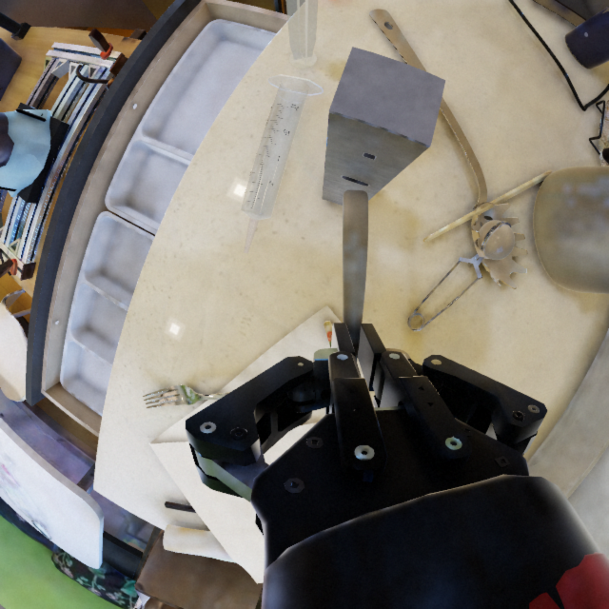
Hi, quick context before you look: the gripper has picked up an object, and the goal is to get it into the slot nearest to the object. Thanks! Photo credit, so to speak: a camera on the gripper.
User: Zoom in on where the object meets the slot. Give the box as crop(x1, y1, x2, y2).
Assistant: crop(270, 140, 410, 280)
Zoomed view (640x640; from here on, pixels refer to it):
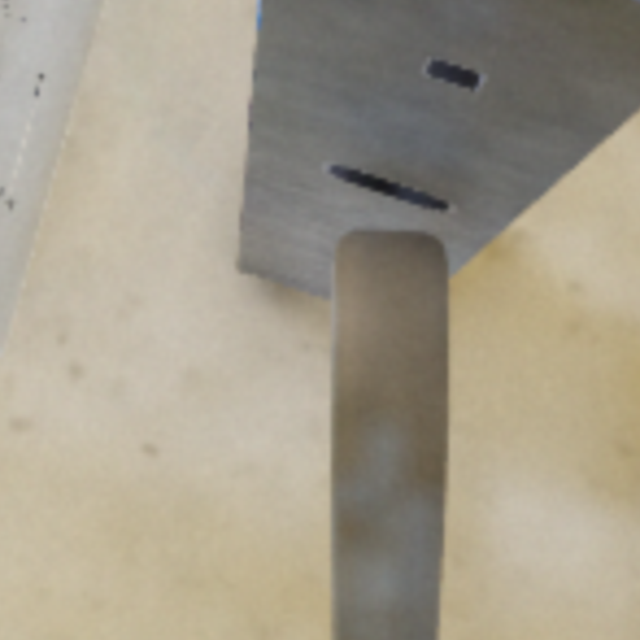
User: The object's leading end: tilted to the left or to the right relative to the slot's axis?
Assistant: Left
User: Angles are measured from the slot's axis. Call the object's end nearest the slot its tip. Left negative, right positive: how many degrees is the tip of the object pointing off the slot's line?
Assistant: -16°
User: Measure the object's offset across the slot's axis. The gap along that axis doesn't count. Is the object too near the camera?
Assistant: Yes
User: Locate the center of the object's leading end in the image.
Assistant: (390, 230)
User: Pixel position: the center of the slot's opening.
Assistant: (388, 188)
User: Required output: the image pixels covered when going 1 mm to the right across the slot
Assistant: 7.6
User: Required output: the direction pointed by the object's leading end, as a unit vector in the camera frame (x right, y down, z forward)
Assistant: [0.03, -1.00, -0.09]
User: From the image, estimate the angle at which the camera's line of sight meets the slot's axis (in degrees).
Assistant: 76°
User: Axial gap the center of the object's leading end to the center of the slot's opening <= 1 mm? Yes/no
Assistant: No
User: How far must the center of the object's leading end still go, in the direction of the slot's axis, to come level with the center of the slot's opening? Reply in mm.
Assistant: 7.4 mm
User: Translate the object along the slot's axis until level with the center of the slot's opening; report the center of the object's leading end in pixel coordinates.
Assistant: (407, 177)
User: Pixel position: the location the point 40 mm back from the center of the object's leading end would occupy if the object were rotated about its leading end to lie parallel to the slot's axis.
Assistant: (296, 527)
